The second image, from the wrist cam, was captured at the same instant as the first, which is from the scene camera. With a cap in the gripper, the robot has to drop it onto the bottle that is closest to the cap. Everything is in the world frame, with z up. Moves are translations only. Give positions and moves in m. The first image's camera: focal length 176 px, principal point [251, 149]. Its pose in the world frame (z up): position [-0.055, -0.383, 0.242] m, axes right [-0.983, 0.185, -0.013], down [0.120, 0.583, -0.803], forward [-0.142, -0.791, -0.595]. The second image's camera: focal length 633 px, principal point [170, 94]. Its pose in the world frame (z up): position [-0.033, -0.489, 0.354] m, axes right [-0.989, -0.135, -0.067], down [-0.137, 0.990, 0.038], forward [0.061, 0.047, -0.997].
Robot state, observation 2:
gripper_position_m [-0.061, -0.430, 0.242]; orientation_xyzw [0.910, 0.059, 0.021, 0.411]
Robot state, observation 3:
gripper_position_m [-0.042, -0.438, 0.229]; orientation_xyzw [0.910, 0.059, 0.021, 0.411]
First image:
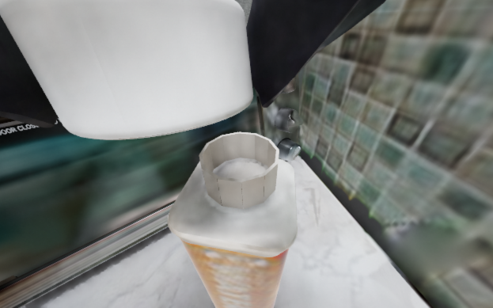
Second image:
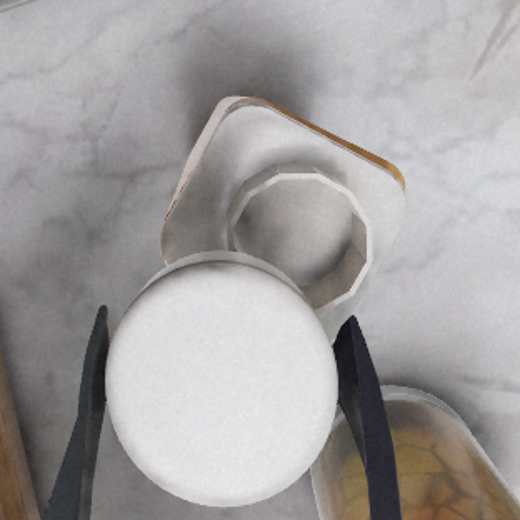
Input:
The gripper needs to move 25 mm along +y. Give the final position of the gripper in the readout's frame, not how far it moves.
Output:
[-0.042, -0.413, 0.229]
